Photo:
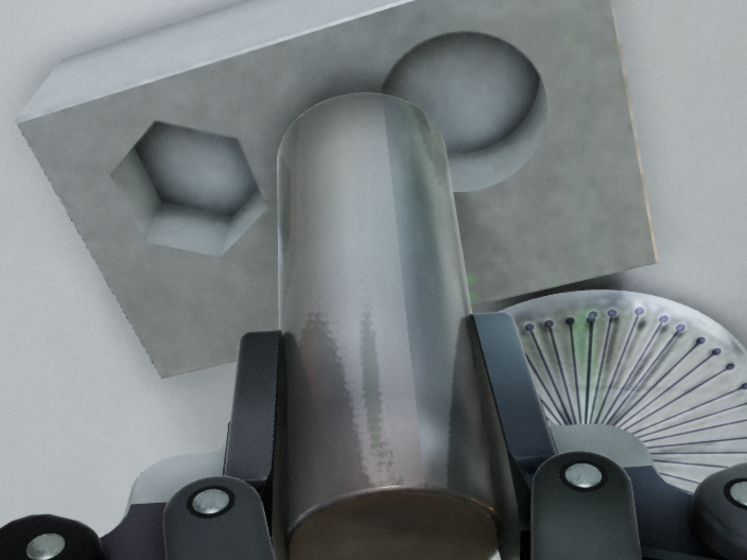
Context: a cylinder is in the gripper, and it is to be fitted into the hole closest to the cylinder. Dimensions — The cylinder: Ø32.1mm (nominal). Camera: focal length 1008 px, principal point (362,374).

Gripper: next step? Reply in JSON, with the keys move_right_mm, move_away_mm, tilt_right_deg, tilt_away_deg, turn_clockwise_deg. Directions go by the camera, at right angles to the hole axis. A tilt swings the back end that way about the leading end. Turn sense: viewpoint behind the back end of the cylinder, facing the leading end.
{"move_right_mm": 18.9, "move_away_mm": -4.2, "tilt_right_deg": -6, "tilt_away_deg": -15, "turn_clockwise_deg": 0}
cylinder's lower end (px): (361,159)
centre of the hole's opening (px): (461,115)
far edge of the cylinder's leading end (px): (360,220)
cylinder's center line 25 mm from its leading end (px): (370,256)
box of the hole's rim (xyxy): [376, 31, 547, 191]
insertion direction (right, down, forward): [0.05, -0.62, 0.78]
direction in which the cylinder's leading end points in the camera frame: [-0.06, -0.80, 0.59]
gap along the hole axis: 11.6 mm
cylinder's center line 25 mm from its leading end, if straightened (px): (353,226)
